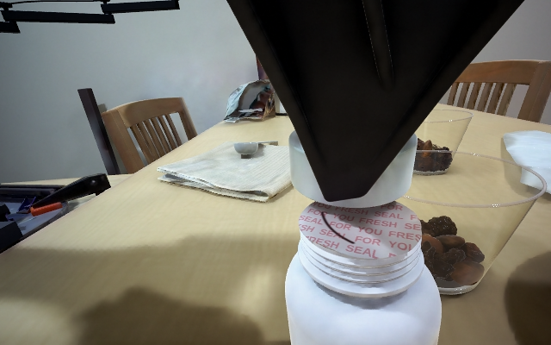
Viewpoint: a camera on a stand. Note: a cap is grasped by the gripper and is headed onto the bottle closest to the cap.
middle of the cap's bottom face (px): (347, 175)
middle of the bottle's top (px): (358, 217)
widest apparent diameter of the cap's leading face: 120 px
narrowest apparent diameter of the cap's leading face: 55 px
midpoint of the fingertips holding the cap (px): (350, 164)
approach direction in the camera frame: [0.11, 0.93, 0.34]
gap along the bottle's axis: 5.3 mm
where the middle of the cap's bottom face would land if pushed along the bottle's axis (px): (347, 187)
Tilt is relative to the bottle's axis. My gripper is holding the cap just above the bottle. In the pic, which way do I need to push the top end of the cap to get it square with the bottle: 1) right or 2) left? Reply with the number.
2
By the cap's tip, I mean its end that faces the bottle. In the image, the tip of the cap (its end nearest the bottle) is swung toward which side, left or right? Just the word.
left
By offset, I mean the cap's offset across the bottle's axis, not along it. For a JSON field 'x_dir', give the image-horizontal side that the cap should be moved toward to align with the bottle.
right
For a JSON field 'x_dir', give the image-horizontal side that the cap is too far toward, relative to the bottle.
left
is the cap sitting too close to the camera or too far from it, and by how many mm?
too far from the camera, 22.4 mm
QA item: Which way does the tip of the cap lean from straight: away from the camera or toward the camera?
The tip leans 6° away from the camera.
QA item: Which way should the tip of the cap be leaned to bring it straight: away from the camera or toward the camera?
The tip should be leaned 6° toward the camera.
